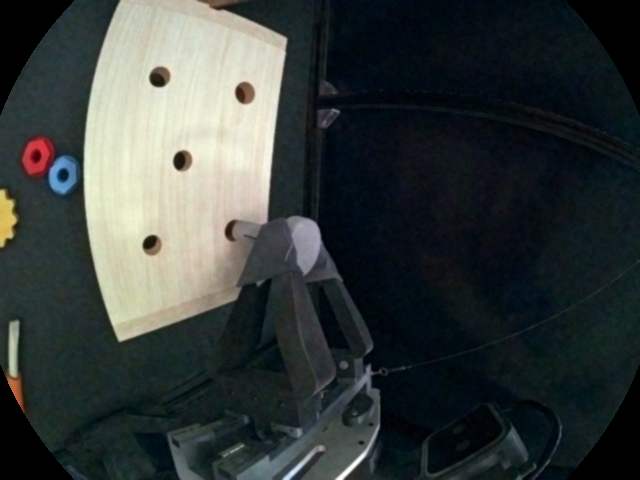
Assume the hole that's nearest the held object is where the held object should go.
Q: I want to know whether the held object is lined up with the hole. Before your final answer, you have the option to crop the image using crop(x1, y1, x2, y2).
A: crop(180, 180, 280, 280)
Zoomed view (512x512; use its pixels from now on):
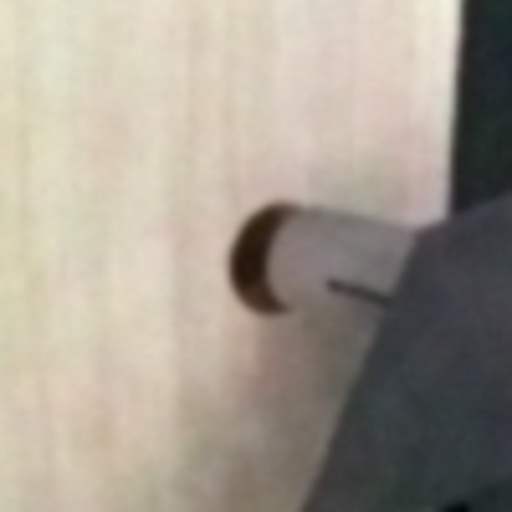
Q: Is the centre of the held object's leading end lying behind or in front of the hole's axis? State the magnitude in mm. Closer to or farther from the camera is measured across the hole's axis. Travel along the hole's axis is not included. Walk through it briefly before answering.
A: Leading end at (307, 258), hole at (278, 259)
Gap along the axis ≈ 4.0 mm
Pushed straight in, it lands at (291, 252)
Its miss has a component of 9.3 px away from the viewer
Scale that way ≈ 5.87 px/mm
Offset = 9.3 / 5.87 = 1.6 mm
=> 1.6 mm behind
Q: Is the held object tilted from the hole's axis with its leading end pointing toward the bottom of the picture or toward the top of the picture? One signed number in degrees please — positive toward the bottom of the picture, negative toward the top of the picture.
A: +5
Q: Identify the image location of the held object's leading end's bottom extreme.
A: (289, 309)
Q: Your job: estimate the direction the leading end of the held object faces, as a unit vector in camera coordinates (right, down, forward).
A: [-0.85, -0.21, 0.48]
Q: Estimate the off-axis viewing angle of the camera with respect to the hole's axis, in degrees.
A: 36
